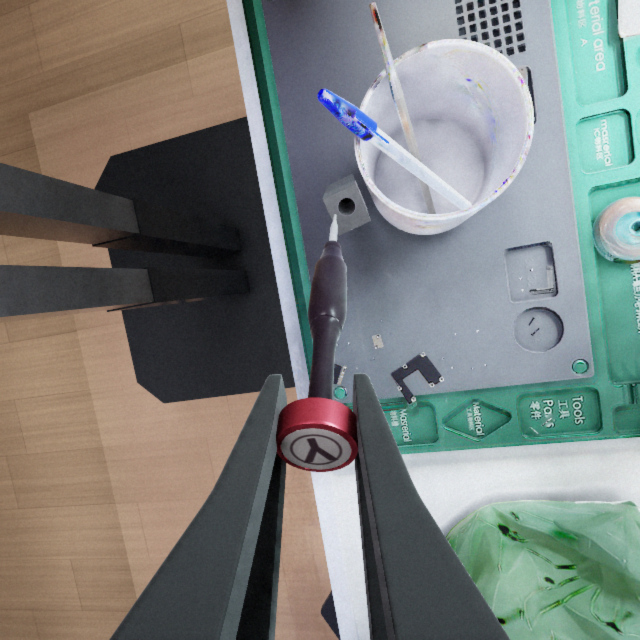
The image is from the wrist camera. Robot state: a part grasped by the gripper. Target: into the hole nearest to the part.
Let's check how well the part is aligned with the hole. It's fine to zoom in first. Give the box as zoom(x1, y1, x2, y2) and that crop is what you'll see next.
zoom(270, 190, 370, 290)
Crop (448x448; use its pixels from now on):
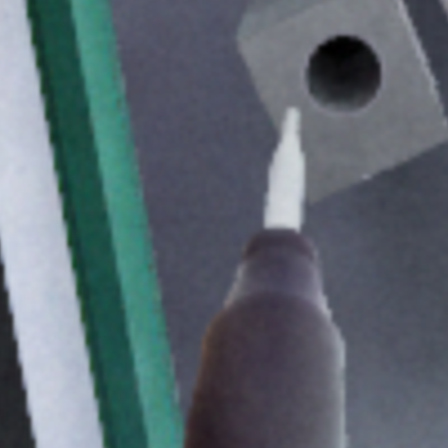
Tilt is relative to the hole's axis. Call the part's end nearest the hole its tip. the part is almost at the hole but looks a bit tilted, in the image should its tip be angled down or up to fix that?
its tip should be angled down.
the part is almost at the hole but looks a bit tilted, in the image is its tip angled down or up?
its tip is angled up.
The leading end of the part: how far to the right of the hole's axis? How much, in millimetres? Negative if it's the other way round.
-5.6
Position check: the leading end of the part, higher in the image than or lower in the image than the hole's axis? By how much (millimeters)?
lower, 2.6 mm
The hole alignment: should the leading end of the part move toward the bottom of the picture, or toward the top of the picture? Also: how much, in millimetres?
up, 2.6 mm
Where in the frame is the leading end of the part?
(292, 109)
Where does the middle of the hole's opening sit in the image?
(343, 75)
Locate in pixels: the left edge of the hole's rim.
(305, 74)
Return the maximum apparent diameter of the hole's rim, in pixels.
79 px
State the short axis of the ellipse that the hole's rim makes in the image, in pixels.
75 px
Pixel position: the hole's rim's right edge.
(381, 75)
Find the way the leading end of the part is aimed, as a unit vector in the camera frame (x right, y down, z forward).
[0.06, -0.61, 0.79]
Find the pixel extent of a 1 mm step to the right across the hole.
9.0
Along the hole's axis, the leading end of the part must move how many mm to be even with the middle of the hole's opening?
Can't tell exactly when looking along the axis: roughly 0 to 10 mm. A look from the side would help.
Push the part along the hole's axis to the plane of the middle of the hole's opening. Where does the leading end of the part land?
(293, 98)
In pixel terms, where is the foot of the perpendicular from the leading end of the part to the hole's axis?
(344, 85)
